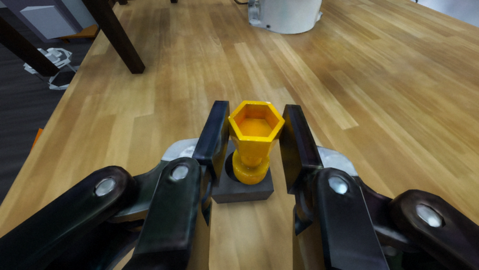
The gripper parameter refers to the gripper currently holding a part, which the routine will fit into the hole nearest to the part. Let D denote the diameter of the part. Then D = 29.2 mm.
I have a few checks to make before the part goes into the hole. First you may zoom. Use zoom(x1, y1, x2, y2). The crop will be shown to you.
zoom(200, 80, 330, 210)
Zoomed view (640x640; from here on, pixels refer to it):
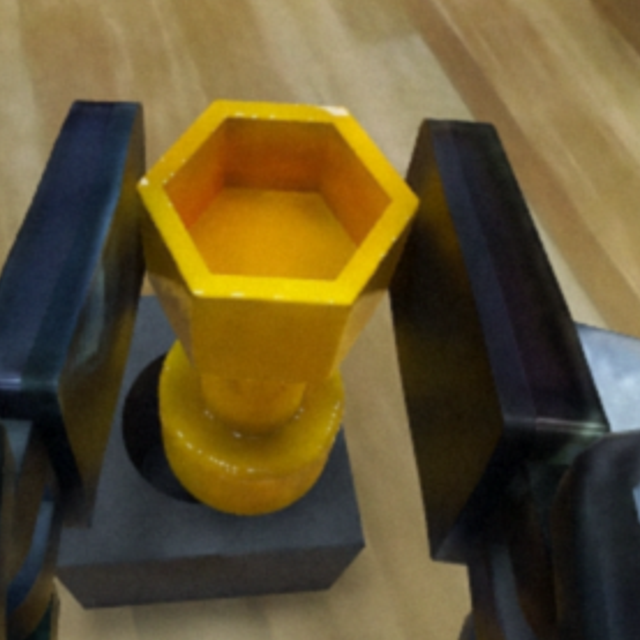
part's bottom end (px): (245,433)
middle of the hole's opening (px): (205,418)
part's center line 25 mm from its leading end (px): (253,372)
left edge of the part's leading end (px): (163,425)
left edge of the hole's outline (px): (121,411)
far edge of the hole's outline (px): (212,343)
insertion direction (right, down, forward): [0.01, 0.54, 0.84]
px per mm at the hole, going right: 5.6
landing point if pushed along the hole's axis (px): (245,433)
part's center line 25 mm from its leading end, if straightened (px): (254,372)

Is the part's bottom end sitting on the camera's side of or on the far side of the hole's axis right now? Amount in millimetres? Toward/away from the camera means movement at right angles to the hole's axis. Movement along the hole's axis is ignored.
2.1 mm to the camera's side

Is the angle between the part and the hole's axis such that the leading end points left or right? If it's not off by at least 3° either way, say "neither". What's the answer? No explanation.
neither

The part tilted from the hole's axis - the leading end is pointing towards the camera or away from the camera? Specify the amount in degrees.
0°
